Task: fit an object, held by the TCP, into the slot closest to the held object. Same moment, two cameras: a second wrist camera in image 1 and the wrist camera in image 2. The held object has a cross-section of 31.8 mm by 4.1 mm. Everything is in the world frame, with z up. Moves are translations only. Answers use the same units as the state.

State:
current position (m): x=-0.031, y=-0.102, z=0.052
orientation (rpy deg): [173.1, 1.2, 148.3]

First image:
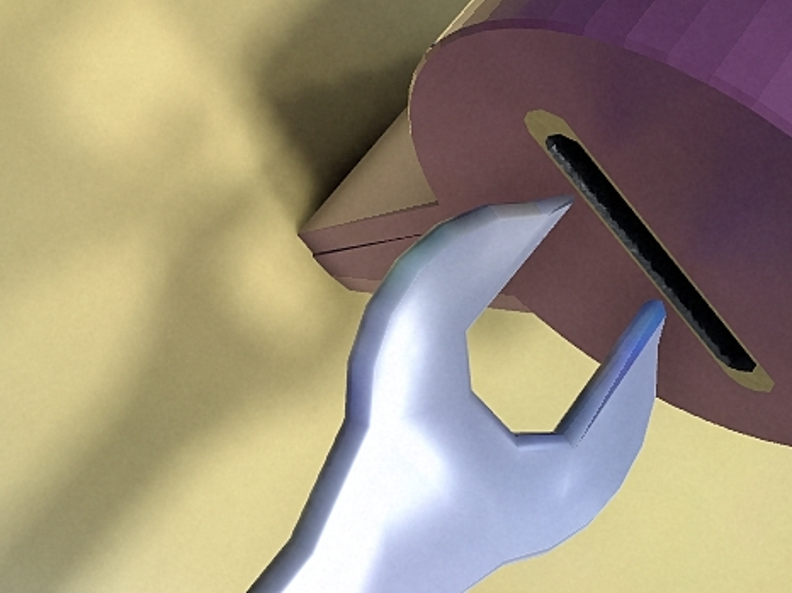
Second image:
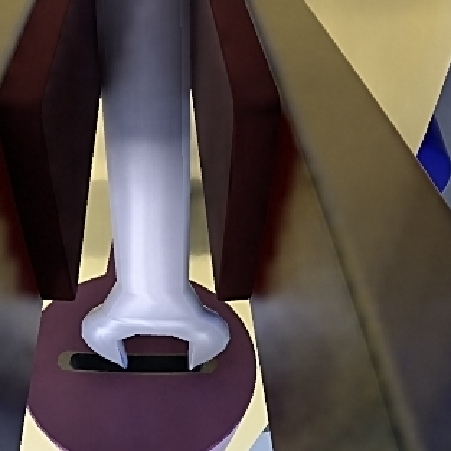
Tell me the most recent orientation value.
[173.1, 1.2, 148.3]

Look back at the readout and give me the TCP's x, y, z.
x=-0.031, y=-0.102, z=0.052
